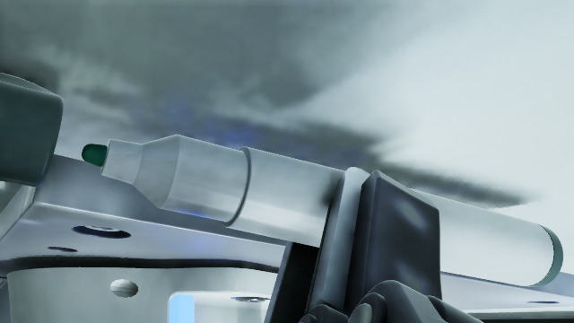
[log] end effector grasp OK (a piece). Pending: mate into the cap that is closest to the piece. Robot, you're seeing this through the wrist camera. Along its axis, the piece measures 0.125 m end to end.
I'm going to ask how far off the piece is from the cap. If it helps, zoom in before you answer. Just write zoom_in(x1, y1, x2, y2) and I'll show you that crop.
zoom_in(0, 60, 210, 270)
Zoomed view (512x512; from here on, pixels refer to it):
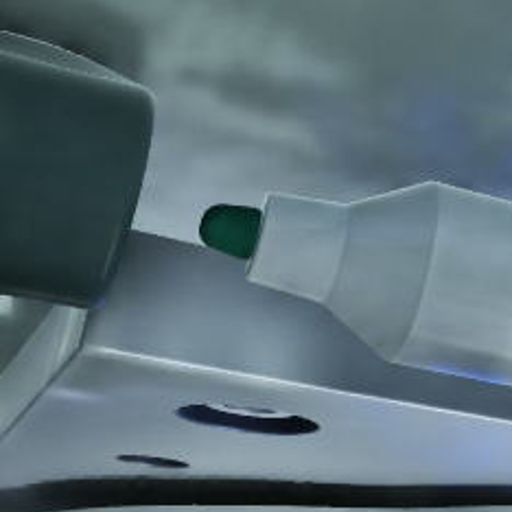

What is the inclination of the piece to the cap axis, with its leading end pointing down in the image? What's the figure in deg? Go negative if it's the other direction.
0

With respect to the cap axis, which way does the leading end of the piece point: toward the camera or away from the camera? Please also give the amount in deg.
away, 7 degrees

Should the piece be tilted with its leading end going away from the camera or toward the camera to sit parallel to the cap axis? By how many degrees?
toward, 7 degrees

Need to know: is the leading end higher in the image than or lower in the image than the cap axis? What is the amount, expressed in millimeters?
0 mm

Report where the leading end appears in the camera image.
[200, 222]

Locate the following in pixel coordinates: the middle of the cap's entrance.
[124, 199]

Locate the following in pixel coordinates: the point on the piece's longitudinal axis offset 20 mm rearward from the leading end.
[456, 281]

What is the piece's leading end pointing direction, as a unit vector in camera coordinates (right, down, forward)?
[-0.88, -0.23, -0.40]

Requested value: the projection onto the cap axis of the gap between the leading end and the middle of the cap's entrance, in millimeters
5 mm

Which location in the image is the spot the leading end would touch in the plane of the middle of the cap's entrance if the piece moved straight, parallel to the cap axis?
[126, 206]

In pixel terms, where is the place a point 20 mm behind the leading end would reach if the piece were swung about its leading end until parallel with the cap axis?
[448, 277]
